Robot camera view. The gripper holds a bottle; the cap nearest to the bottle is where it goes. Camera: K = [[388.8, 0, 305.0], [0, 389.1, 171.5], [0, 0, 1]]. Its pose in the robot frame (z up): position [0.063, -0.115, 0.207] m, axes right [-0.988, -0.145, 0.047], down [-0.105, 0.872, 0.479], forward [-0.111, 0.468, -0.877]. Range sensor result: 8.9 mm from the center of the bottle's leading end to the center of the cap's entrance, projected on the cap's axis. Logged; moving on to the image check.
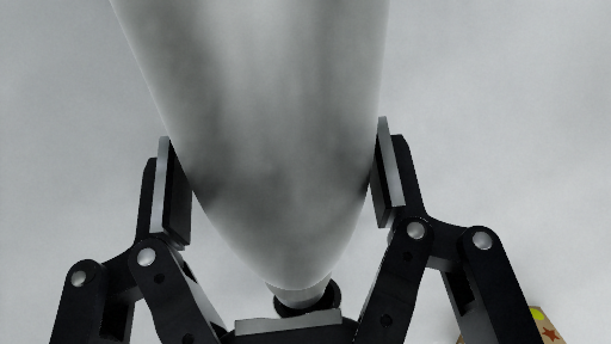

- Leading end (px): [299, 282]
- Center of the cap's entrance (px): [307, 295]
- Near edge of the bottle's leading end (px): [302, 308]
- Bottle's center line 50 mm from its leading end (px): [293, 239]
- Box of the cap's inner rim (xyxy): [279, 275, 334, 317]
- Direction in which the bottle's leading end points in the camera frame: [0.05, 0.65, 0.76]
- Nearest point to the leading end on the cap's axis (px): [305, 284]
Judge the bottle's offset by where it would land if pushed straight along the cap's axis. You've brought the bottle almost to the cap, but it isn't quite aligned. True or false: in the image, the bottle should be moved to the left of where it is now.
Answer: False
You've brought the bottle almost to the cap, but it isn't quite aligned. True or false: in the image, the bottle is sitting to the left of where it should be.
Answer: True
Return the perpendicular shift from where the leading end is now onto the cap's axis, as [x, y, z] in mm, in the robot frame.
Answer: [-3.7, -0.9, 2.0]
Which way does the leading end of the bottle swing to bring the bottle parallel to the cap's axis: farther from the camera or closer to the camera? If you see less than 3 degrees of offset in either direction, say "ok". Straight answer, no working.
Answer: Closer
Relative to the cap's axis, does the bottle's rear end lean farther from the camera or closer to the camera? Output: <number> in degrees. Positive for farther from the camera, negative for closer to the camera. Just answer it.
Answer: -19.8
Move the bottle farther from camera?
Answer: No
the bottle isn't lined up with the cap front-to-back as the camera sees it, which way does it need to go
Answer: forward, toward the camera
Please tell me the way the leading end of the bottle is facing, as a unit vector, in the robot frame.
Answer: [-0.20, 0.91, -0.35]
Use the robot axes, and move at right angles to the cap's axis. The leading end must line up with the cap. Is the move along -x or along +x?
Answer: -x
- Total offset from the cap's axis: 4 mm
